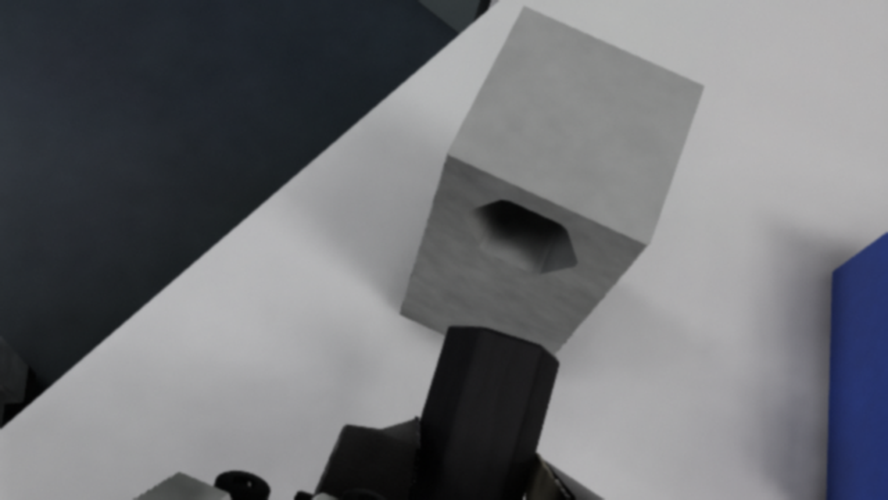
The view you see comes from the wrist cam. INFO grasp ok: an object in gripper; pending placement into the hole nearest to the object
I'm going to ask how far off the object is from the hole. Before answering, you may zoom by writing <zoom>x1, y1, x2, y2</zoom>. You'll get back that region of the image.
<zoom>370, 40, 830, 500</zoom>
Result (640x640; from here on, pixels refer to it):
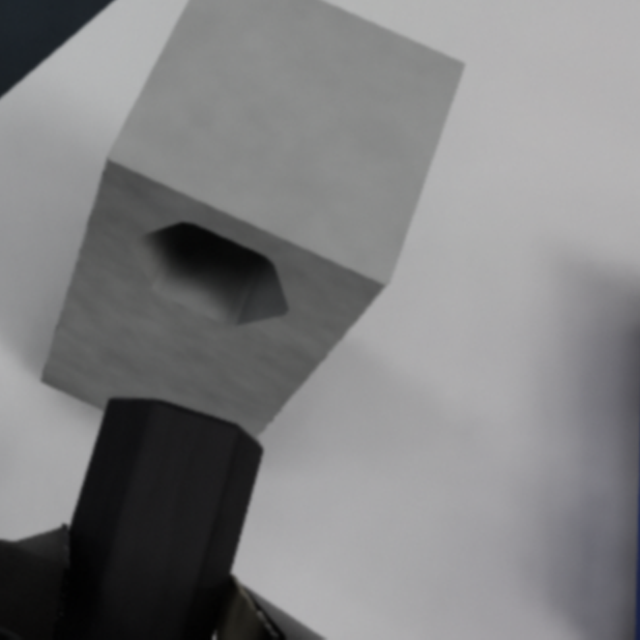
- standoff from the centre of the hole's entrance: 19 mm
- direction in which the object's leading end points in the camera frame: [0.29, -0.93, 0.24]
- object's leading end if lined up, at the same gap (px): [160, 387]
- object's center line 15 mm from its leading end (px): [156, 526]

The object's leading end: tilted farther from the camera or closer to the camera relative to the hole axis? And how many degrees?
15 degrees closer

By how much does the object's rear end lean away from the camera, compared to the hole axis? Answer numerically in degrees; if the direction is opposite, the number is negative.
15
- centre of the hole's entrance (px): [209, 276]

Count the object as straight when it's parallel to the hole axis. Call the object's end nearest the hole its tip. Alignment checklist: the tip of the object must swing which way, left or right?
right

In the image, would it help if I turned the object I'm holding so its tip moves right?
Yes
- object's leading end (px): [187, 419]

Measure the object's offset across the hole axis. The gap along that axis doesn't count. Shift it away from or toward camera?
Toward

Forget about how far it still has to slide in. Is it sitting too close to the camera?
No
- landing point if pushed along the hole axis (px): [233, 310]
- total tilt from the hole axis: 16 degrees
